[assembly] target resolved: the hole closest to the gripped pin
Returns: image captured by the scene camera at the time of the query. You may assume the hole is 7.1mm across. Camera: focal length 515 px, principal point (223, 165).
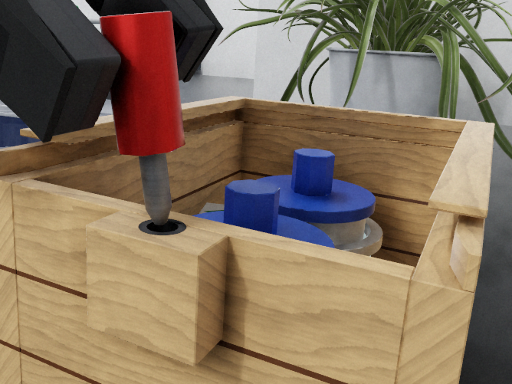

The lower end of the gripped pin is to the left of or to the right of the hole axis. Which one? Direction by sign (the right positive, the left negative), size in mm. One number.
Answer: -0.5

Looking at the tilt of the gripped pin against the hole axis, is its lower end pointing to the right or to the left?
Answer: Right

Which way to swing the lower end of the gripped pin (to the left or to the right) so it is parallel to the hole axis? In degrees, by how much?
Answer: Left, 8°

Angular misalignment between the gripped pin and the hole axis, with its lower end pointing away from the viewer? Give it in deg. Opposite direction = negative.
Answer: 2

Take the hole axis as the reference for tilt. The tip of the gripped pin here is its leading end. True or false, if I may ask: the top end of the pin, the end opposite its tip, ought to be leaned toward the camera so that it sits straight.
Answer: False

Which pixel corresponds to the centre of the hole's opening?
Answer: (162, 226)

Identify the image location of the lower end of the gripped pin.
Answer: (160, 223)

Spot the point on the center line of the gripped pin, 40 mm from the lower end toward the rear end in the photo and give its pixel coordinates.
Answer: (138, 44)

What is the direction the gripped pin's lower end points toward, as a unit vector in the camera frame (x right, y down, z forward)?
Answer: [0.08, 0.95, 0.29]

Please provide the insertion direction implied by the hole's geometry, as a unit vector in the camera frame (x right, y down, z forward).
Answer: [-0.05, 0.97, 0.24]

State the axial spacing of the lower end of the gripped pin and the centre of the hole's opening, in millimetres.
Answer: 0.9 mm

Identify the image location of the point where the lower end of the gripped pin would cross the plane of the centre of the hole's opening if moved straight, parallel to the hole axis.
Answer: (160, 227)

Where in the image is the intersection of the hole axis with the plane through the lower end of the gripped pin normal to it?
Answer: (162, 222)

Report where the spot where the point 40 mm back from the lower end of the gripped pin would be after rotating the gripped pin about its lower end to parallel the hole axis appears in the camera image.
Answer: (164, 43)
